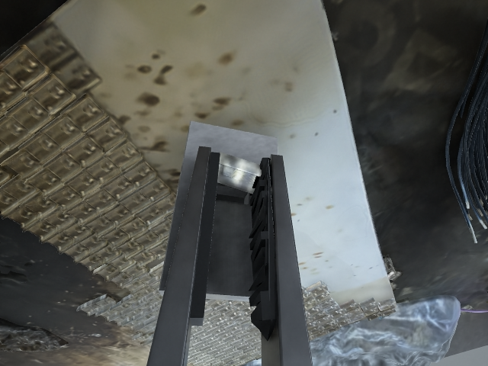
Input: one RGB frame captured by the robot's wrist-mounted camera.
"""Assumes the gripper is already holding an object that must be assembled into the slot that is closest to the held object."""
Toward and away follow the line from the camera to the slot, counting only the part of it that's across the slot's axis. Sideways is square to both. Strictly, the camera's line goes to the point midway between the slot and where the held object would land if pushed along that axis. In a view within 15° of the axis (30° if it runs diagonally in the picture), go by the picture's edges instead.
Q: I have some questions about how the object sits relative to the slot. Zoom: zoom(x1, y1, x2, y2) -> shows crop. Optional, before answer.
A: zoom(150, 120, 270, 240)
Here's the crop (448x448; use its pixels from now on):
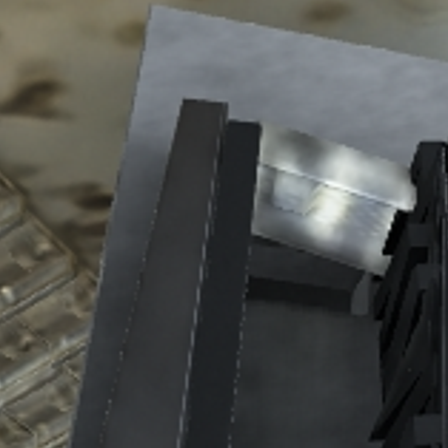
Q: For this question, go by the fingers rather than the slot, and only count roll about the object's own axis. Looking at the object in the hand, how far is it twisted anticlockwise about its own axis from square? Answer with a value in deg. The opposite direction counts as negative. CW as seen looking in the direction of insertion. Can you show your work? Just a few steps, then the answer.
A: Across its leading end, its midline runs from (242, 214) to (393, 263)
Square in the fingers, that would run from (237, 230) to (396, 246)
So it's rolled about 15° clockwise
So: -15
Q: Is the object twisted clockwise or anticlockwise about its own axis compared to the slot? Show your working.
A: Across its leading end, its midline runs from (242, 214) to (393, 263)
Matched to the slot, that would run from (237, 230) to (396, 246)
So it's rolled about 15° clockwise
So: Clockwise
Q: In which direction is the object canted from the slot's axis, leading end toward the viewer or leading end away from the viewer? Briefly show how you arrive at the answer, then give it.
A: If it were straight, the object would be seen about 30° from end-on
It's seen about 34° from end-on
Its tail end leans 34 - 30 = 4° away from the viewer, so its leading end points toward the viewer
So: Toward
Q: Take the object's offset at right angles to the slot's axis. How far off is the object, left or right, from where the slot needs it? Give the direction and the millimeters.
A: 1.2 mm right
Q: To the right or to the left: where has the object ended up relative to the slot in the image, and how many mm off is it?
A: To the right, 1.2 mm
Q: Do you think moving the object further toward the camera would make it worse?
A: No
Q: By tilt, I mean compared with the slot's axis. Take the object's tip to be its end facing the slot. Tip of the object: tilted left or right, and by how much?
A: Right by 7°
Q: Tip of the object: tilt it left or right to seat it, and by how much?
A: Left by 7°
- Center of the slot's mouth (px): (286, 276)
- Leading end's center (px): (317, 238)
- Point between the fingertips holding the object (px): (327, 191)
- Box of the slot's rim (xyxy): [198, 237, 370, 316]
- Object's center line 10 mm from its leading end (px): (330, 179)
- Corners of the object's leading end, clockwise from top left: (249, 196), (399, 245), (387, 282), (233, 231)
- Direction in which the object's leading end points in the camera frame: [-0.14, 0.54, 0.83]
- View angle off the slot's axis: 27 degrees
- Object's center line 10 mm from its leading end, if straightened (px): (341, 189)
